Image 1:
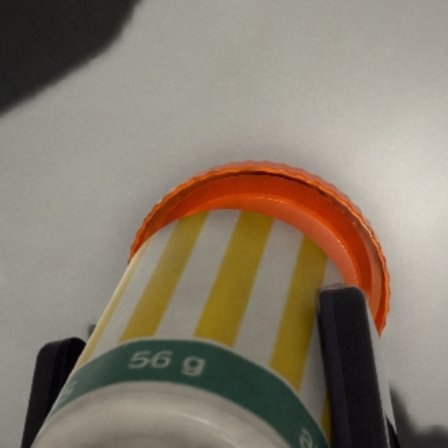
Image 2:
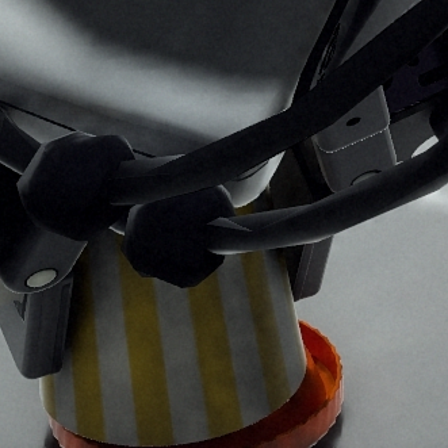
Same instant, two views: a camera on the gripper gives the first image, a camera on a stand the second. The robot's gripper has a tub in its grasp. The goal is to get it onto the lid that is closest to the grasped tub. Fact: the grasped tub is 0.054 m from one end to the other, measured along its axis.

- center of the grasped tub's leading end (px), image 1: (233, 322)
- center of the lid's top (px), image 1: (253, 296)
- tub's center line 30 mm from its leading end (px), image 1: (202, 415)
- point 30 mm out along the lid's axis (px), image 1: (234, 386)
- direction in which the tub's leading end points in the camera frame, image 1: [0.18, -0.30, 0.94]
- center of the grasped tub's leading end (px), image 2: (172, 375)
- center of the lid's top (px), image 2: (193, 371)
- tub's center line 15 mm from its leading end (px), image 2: (162, 299)
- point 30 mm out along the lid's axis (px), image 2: (178, 220)
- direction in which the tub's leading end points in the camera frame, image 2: [0.12, 0.89, 0.44]
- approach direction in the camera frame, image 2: [0.09, 0.89, 0.45]
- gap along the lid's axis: 2 mm
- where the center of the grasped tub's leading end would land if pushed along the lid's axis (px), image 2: (174, 387)
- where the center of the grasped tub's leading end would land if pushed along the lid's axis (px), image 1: (235, 316)
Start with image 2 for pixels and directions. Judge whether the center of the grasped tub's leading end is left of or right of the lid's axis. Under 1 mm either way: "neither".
left
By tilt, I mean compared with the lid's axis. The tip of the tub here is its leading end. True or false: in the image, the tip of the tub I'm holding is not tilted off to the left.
True
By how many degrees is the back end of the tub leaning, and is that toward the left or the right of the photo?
2°, toward the left.
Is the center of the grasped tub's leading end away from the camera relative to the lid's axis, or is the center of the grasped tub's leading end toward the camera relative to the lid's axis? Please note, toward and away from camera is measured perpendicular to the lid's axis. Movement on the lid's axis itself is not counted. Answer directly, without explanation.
toward
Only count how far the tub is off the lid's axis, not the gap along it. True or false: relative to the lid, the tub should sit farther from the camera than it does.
True
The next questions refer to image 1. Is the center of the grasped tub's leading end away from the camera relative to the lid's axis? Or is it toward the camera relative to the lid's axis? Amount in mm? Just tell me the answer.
away, 5 mm
